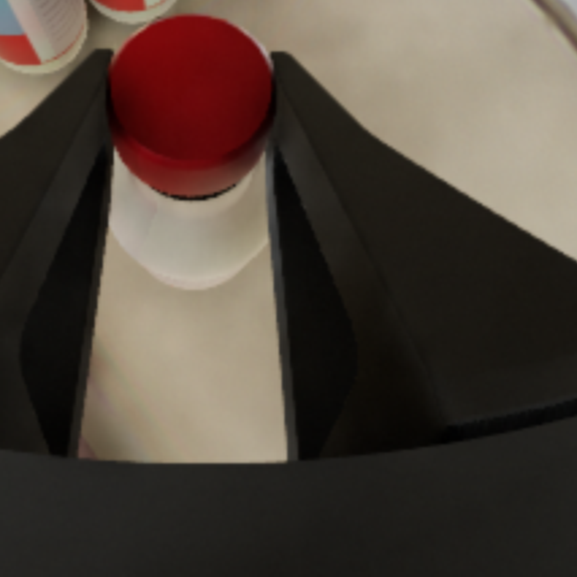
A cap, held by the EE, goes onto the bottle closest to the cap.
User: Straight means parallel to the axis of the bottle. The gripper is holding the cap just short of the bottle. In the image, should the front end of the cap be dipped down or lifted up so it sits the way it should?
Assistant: up
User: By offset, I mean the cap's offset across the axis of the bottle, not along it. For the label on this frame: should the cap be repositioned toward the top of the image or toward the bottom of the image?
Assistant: Bottom
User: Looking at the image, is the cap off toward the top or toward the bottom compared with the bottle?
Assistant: It's off toward the top of the image.
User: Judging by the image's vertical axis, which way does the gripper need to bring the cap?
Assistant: Down
